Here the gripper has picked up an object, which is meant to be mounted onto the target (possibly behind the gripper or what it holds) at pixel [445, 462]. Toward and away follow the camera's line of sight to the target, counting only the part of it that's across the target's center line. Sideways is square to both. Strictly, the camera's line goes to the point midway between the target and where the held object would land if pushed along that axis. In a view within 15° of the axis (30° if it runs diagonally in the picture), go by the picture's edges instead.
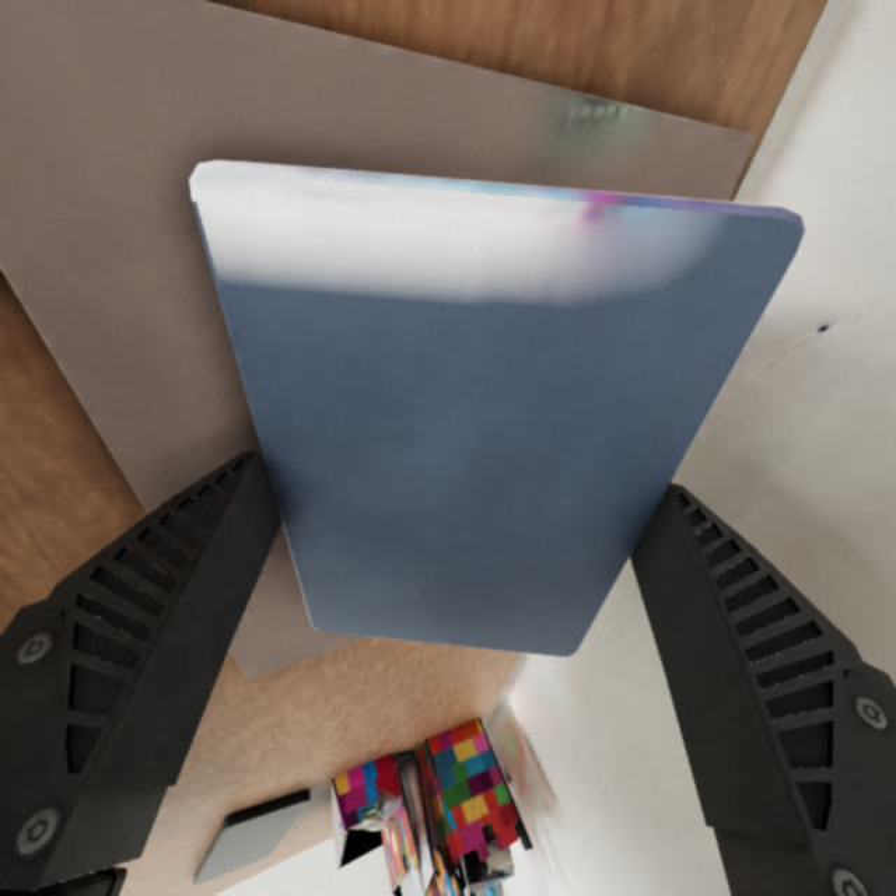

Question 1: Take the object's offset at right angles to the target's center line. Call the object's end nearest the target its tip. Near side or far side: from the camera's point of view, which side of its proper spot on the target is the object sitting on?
Near side
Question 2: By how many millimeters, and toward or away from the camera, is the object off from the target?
22.5 mm toward the camera.
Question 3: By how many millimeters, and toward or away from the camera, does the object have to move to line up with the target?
22.5 mm away from the camera.
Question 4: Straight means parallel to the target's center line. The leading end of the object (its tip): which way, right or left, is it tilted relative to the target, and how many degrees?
Right, 23°
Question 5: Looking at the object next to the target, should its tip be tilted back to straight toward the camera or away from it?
Its tip should be tilted back toward the camera.
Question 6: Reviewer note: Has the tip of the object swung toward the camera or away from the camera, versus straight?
The tip has swung 13° away from the camera.
